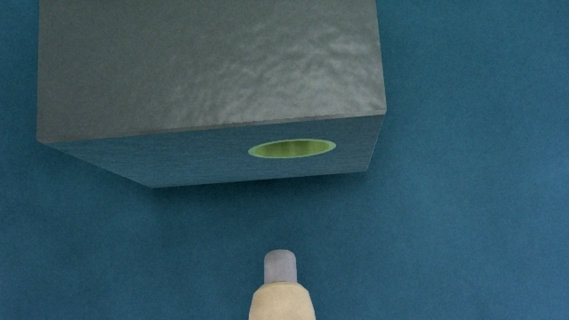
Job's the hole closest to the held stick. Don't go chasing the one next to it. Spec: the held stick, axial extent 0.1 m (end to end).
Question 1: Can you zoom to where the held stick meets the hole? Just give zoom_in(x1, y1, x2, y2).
zoom_in(150, 30, 440, 320)
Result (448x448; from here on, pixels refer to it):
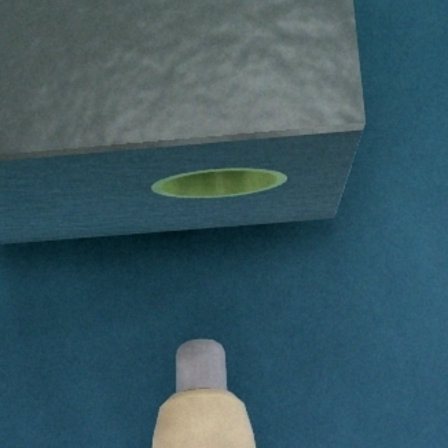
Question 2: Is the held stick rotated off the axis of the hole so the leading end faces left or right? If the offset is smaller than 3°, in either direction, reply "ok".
ok
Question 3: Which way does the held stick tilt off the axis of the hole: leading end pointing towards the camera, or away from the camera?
away
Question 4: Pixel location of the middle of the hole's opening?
[219, 184]
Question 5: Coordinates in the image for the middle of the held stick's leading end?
[200, 342]
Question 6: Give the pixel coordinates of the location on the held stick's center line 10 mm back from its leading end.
[202, 422]
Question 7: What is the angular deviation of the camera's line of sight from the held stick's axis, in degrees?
72°
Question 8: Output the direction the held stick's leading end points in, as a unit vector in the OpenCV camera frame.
[-0.03, -0.89, 0.46]
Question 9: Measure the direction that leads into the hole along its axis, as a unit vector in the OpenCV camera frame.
[-0.06, -0.98, 0.19]
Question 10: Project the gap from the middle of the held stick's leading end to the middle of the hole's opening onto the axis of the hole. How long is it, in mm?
20.5 mm
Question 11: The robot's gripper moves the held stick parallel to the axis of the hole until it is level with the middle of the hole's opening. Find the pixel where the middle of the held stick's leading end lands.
[190, 185]
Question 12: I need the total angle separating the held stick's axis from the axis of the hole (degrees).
16°
